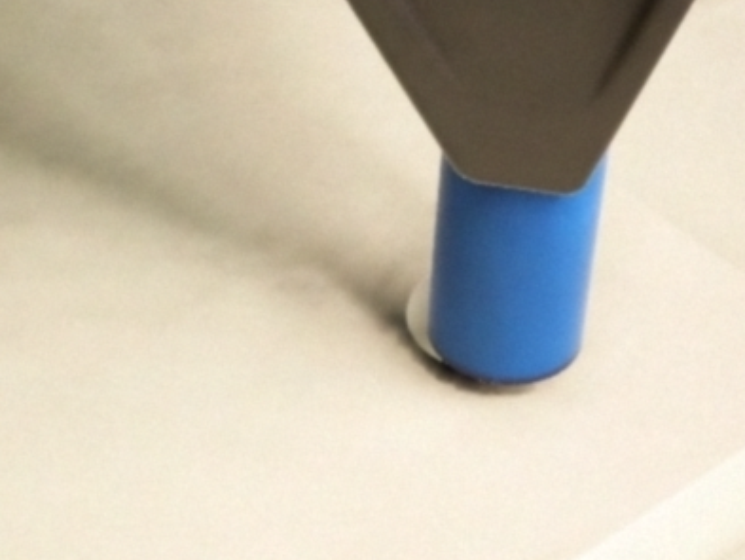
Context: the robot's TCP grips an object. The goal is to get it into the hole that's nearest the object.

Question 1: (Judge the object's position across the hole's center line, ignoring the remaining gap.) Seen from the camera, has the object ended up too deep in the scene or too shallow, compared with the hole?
Too shallow

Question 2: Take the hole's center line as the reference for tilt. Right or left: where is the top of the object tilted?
right

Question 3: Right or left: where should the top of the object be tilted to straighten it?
left

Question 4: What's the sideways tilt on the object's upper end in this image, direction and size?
Right, 3.9°

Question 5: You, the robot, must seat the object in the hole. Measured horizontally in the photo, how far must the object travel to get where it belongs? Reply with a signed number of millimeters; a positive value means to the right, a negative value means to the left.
-1 mm

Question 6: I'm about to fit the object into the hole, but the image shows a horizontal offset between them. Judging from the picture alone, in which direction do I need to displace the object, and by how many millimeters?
Left, 1 mm.
